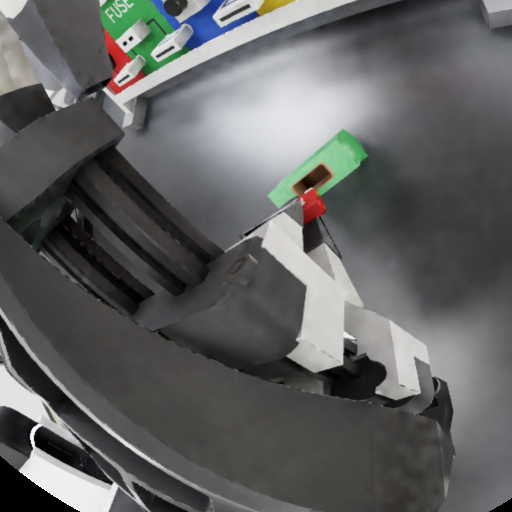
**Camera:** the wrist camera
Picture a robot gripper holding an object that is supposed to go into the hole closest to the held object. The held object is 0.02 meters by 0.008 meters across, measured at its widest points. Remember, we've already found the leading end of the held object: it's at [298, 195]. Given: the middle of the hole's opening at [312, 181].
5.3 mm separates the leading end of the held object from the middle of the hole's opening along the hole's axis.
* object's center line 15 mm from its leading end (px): [301, 208]
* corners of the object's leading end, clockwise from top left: [285, 202], [311, 186], [312, 188], [286, 204]
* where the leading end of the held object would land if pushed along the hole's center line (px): [301, 191]
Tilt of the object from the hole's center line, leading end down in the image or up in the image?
up
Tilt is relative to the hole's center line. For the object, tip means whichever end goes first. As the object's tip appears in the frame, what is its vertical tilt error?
Tip tilted up
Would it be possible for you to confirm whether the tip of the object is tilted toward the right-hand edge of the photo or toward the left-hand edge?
It is tilted toward the left-hand edge.
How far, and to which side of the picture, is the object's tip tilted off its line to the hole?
19° to the left
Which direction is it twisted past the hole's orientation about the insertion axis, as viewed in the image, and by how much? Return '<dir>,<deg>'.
clockwise,9
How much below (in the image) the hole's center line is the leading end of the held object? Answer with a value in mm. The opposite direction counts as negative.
6
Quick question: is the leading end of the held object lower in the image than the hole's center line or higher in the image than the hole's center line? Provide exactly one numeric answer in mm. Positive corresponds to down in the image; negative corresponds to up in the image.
6
